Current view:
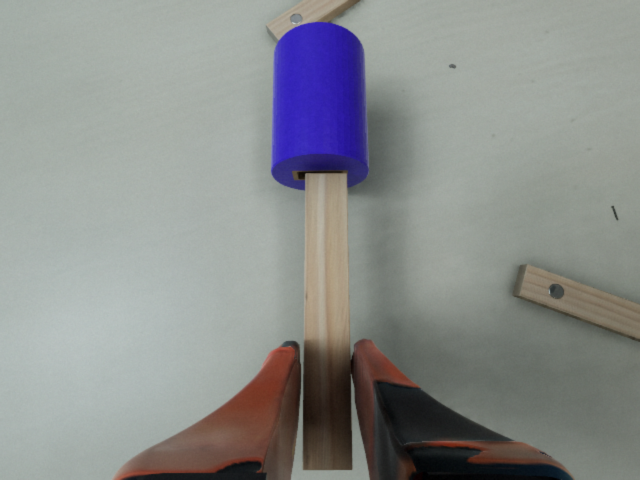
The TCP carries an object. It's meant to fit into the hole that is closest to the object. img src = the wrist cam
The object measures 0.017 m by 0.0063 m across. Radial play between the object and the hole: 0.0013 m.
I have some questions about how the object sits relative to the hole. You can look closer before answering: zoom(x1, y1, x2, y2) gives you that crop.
zoom(170, 80, 410, 320)
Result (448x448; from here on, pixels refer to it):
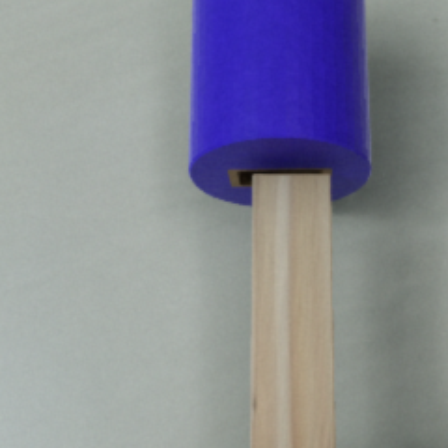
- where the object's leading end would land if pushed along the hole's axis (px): (291, 167)
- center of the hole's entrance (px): (280, 178)
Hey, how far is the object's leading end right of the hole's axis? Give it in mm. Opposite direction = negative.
+3
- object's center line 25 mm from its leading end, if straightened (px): (292, 288)
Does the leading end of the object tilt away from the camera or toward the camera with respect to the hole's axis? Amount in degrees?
away, 1 deg
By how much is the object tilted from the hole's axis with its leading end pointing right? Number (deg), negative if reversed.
0
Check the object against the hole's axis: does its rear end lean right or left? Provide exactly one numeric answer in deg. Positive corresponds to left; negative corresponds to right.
0
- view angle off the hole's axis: 68 deg
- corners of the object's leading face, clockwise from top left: (252, 172), (330, 172), (328, 183), (254, 184)
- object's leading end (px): (291, 178)
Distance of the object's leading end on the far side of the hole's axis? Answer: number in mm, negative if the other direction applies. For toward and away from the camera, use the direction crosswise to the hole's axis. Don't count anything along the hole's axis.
-6
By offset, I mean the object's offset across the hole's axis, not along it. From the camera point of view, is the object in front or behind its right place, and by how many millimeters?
In front, 6 mm
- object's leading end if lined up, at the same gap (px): (280, 189)
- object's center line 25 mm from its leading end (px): (292, 288)
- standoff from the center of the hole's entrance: 3 mm
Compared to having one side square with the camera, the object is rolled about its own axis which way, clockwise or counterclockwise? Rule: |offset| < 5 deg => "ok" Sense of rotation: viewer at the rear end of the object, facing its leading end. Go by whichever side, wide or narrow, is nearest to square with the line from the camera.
ok
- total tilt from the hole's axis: 1 deg
